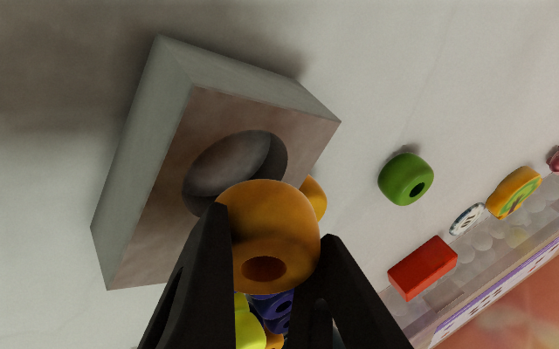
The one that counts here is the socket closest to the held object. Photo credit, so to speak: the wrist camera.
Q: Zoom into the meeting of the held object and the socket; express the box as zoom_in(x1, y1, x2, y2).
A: zoom_in(150, 89, 410, 349)
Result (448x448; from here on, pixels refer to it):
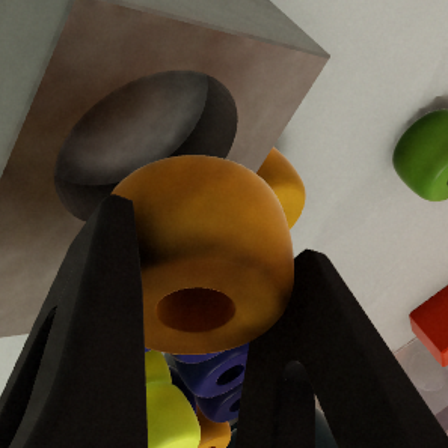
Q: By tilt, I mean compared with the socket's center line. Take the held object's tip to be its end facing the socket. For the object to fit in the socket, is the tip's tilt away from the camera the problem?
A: Yes
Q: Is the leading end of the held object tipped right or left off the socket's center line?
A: Right
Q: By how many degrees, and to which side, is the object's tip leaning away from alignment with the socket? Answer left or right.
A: 23.7 degrees, right
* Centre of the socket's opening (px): (151, 153)
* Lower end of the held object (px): (191, 208)
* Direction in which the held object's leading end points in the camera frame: [-0.06, -0.68, 0.73]
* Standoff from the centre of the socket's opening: 14.0 mm
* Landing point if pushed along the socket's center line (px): (153, 151)
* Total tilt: 26.4 degrees
